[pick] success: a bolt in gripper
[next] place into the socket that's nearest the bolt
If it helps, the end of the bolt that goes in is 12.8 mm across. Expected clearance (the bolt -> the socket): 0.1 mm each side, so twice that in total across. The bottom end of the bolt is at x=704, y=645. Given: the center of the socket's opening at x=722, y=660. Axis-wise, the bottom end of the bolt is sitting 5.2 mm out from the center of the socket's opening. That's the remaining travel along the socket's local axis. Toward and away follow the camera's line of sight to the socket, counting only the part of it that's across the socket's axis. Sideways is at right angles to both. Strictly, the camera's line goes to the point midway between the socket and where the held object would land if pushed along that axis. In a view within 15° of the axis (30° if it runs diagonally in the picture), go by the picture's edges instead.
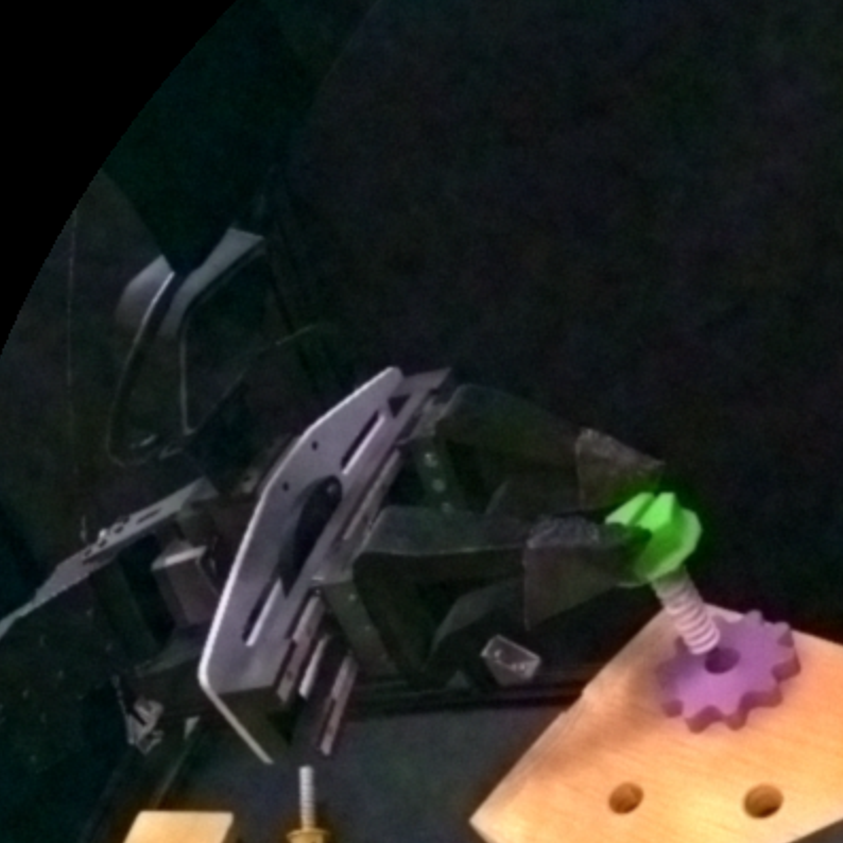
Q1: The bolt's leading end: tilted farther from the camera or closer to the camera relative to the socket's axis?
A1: Farther
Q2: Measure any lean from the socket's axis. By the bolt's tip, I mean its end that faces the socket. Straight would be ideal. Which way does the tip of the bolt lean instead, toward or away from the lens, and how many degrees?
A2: Away from the lens, 3°
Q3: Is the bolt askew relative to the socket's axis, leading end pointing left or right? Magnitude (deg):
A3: 6° right
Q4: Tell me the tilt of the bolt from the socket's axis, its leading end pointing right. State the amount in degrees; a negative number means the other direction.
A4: 6
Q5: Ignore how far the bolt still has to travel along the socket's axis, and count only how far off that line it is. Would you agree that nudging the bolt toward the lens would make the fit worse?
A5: No
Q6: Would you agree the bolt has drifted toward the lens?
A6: No
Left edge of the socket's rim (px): x=705, y=668
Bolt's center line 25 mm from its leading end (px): x=676, y=596
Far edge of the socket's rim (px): x=717, y=649
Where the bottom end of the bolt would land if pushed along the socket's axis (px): x=709, y=655
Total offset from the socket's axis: 6.7 mm
